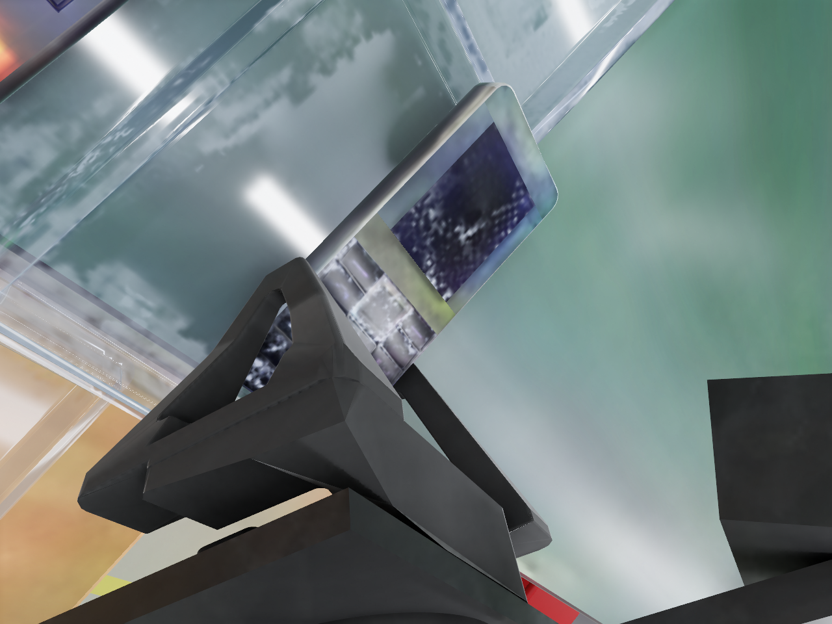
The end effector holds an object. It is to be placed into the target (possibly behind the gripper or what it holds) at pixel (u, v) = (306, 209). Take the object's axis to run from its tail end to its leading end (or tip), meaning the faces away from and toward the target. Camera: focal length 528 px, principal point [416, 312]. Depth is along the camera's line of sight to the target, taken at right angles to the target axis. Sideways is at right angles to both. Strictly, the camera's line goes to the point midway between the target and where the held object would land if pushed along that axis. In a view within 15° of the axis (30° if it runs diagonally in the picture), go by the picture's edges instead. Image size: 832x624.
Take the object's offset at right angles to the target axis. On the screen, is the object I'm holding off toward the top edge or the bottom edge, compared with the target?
bottom

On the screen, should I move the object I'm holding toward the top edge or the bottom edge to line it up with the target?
top

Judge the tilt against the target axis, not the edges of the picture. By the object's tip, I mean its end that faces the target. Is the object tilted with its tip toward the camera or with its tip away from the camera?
It's tilted 1.6° with its tip toward the camera.

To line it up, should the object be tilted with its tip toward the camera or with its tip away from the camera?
Tilt it 1.6° with its tip away from the camera.

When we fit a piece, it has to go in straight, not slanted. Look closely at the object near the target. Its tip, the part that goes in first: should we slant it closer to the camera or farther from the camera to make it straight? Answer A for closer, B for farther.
B

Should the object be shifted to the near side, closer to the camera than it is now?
Yes

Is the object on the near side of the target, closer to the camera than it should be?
No

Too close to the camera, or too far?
Too far.
